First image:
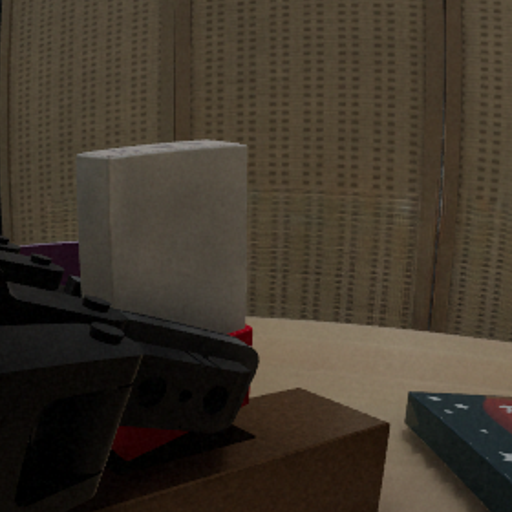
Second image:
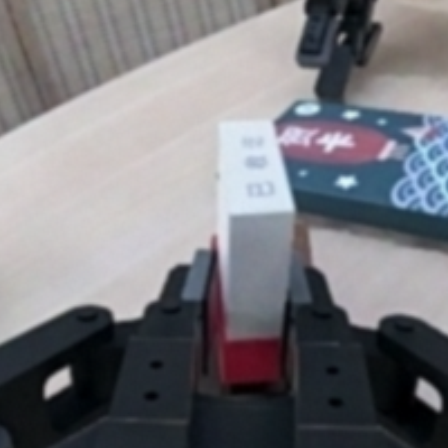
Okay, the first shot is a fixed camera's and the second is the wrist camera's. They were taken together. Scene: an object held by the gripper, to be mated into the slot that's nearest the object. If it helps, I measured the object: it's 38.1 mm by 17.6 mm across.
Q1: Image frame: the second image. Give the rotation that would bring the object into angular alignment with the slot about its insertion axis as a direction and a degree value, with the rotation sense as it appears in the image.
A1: clockwise 6 deg
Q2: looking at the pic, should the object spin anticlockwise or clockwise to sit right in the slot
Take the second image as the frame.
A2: clockwise
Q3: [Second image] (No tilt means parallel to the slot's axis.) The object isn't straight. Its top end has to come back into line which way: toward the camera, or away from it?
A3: away
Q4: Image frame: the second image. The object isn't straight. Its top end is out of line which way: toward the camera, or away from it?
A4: toward
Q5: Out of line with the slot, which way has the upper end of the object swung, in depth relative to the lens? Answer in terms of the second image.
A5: Toward the lens
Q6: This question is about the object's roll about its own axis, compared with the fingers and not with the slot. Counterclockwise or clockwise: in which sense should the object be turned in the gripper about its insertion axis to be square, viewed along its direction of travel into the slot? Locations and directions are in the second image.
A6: Clockwise
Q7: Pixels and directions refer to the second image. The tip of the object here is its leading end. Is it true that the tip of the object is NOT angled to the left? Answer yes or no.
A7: no
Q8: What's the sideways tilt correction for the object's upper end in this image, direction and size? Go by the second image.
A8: Left, 10°
